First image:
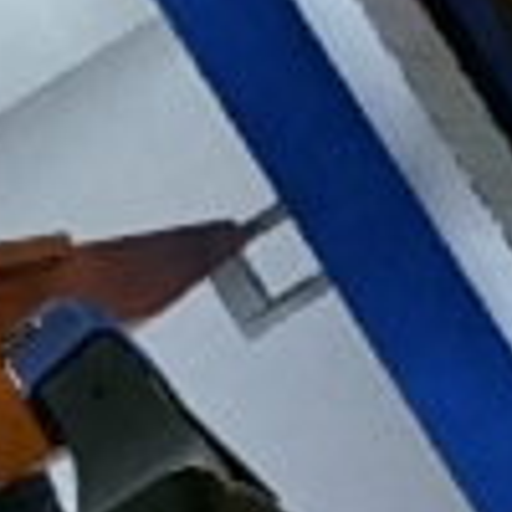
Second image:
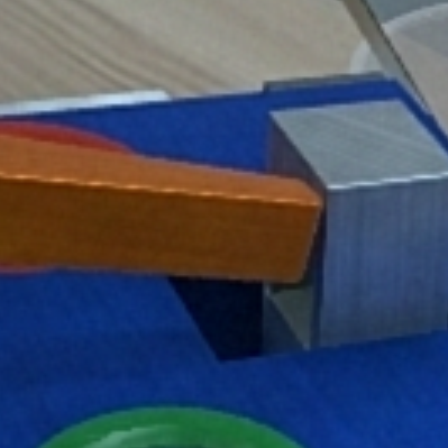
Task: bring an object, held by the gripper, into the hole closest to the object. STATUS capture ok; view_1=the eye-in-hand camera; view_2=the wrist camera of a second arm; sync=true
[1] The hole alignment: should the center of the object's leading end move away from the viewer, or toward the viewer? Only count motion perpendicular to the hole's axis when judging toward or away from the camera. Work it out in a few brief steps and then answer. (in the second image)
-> Leading end at (305, 232), hole at (294, 265)
Gap along the axis ≈ 1.8 mm
Pushed straight in, it lands at (322, 230)
Its miss has a component of 32.7 px toward the viewer
Scale that way ≈ 3.43 px/mm
Offset = 32.7 / 3.43 = 9.5 mm
Answer: Away
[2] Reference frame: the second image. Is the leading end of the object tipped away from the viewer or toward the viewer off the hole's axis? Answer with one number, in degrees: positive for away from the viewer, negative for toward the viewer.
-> 12
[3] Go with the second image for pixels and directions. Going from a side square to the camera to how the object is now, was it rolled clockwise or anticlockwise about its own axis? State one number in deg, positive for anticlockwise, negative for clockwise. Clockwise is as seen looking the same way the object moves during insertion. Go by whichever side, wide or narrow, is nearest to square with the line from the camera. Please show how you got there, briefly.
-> Across its leading end, its midline runs from (294, 272) to (316, 191)
Square to the camera, that would run from (302, 277) to (307, 187)
So it's rolled about 24° clockwise
Answer: -24
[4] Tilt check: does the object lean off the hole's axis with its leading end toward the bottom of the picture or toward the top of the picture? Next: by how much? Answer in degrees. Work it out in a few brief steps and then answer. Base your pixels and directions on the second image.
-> Leading end at (305, 232)
20 mm back along its center line: (107, 216)
If it were straight, that would be at (95, 257)
The difference has a component of 38.3 px toward the top of the picture
At about 11.97 px/mm, that's 38.3 / 11.97 = 3.2 mm
Its back end leans asin(3.2 / 20) = 9° that way, so its leading end points toward the bottom of the picture
Answer: Down, 9°
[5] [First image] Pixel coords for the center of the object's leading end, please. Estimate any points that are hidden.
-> (221, 244)
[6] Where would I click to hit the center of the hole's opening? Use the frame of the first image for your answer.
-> (285, 257)
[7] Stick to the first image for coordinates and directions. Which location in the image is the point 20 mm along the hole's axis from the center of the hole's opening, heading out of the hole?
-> (285, 260)
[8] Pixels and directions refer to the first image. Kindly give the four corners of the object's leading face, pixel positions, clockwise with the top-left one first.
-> (192, 244), (233, 216), (251, 244), (210, 272)
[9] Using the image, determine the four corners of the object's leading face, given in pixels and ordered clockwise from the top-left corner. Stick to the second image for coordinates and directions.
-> (303, 178), (328, 204), (306, 285), (282, 259)
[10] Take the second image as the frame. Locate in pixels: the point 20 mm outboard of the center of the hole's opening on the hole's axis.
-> (96, 290)
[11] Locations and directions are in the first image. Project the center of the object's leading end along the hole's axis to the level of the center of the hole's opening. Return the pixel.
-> (222, 244)
